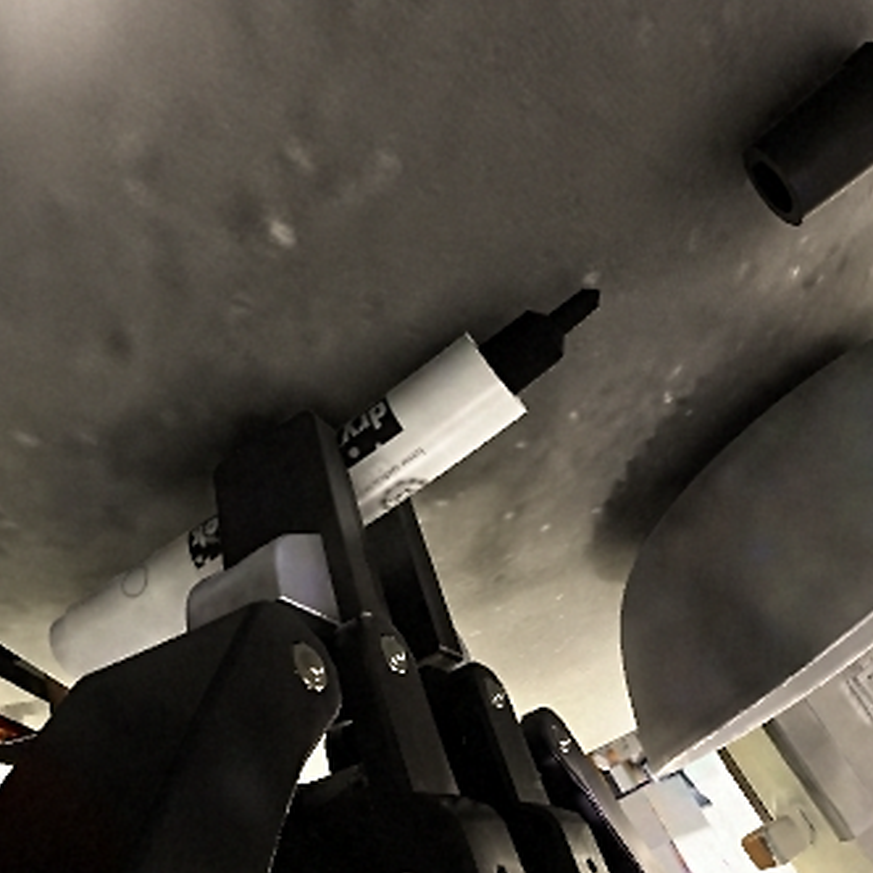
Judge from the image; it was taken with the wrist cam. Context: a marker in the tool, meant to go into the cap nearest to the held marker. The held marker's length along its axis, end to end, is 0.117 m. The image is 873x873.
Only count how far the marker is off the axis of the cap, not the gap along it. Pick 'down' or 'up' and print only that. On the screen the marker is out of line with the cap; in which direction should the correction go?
down

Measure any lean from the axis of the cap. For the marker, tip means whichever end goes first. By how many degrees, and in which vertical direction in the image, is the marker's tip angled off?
5° up
